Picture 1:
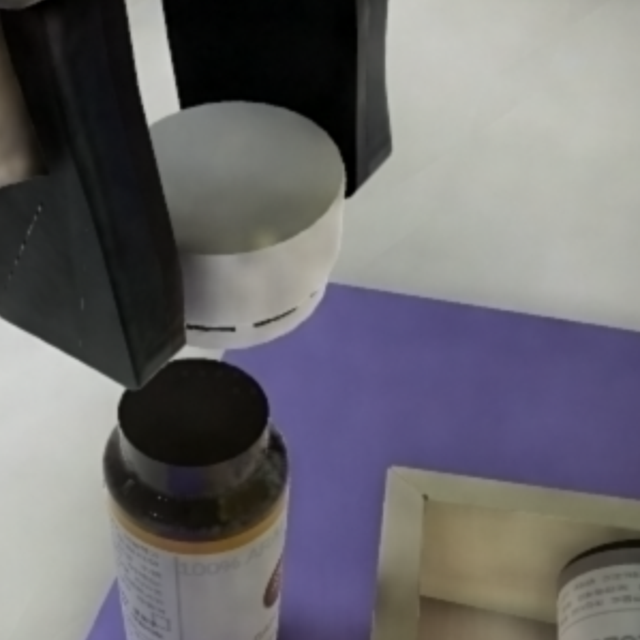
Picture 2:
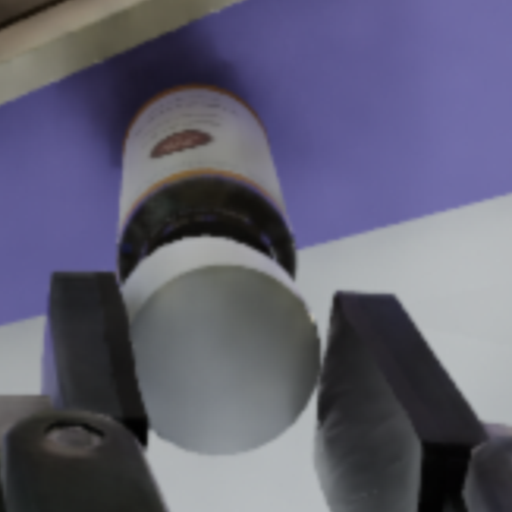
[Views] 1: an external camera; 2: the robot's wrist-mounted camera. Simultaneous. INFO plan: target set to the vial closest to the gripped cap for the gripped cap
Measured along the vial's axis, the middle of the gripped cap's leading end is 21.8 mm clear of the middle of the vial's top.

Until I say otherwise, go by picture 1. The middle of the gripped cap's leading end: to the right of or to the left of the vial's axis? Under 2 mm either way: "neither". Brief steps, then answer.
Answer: Leading end at (222, 272), vial at (191, 409)
Gap along the axis ≈ 21.8 mm
Pushed straight on, it lands at (224, 414)
Its miss has a component of 32.0 px right
Scale that way ≈ 8.42 px/mm
Offset = 32.0 / 8.42 = 3.8 mm
So: right
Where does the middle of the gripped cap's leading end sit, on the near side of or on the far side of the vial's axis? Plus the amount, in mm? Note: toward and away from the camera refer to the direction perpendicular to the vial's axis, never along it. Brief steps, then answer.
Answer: Picture 1: leading end at (222, 272), vial at (191, 409)
Picture 2: leading end at (203, 324), vial at (208, 288)
Let g be the gap along the axis, d the offset away from picture 1's camera, and s the offset to the right in picture 1
s ≈ 3.8 mm
In picture 1 it looks 14.0 mm out along the axis: 0.68 g + 0.73 d - 0.02 s = 14.0
In picture 2 it looks -1.0 mm across the axis (right is positive): -0.87 d - 0.5 s = -1.0
Solving: g = 21.8 mm, d = -1.0 mm
So: 1.0 mm to the near side
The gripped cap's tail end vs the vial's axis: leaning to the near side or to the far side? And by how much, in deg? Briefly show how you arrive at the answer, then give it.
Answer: If it were straight, the gripped cap would be seen about 51° from end-on
It's seen about 43° from end-on
Its tail end leans 51 - 43 = 8° to the near side, so its leading end points to the far side
So: 8 degrees to the near side
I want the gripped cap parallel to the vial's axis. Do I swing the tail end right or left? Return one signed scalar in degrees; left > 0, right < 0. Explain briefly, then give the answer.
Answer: Leading end at (222, 272)
10 mm back along its center line: (223, 200)
If it were straight, that would be at (222, 191)
The difference has a component of 0.3 px right
At about 10.8 px/mm, that's 0.3 / 10.8 = 0.0 mm
Its tail end leans asin(0.0 / 10) = 0° that way
So: 0
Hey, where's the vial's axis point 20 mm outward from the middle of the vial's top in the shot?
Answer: (186, 282)
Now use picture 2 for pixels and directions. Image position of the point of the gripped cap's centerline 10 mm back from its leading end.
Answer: (216, 351)
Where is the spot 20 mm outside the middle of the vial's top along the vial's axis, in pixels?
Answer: (214, 349)
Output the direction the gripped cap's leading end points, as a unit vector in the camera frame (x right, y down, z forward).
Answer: [0.00, -0.17, 0.99]
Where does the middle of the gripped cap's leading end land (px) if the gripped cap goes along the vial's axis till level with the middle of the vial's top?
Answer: (198, 261)
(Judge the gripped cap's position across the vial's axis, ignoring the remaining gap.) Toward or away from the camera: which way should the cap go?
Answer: Away from the camera
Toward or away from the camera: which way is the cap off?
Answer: Toward the camera
